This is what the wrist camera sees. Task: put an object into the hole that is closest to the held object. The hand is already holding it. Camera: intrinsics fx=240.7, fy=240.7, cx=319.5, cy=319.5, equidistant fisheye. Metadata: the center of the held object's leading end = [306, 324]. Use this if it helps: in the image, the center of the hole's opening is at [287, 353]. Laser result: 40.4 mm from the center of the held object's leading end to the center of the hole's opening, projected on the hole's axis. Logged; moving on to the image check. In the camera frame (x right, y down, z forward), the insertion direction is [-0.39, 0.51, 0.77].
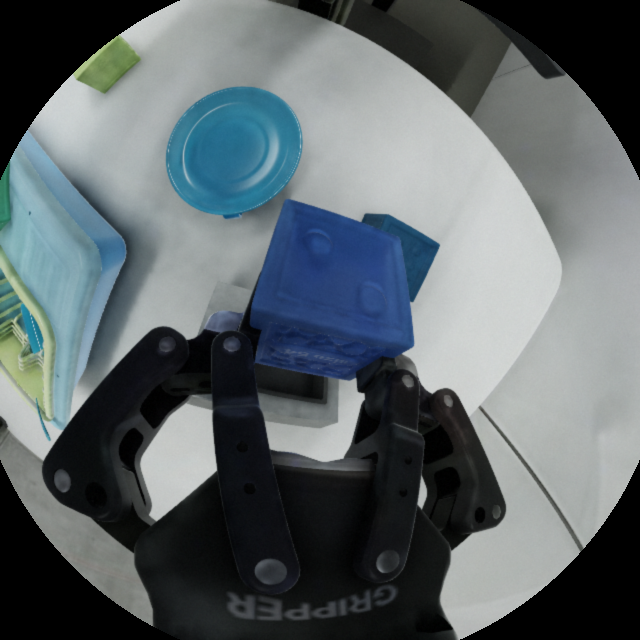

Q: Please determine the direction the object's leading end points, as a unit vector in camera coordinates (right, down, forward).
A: [-0.31, 0.43, 0.85]
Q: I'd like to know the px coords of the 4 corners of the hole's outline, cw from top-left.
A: [255, 310], [325, 329], [323, 399], [239, 384]
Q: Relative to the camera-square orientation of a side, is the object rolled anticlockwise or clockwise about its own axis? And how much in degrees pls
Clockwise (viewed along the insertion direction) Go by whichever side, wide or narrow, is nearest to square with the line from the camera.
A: anticlockwise, 22°
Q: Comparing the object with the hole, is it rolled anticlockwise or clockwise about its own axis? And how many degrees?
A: 0°
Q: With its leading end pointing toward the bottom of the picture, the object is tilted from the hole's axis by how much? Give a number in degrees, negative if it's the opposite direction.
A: -6
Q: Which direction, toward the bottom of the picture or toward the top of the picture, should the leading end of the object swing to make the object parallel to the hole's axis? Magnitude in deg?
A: down, 6°
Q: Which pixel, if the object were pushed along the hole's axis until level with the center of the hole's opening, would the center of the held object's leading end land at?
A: [285, 354]
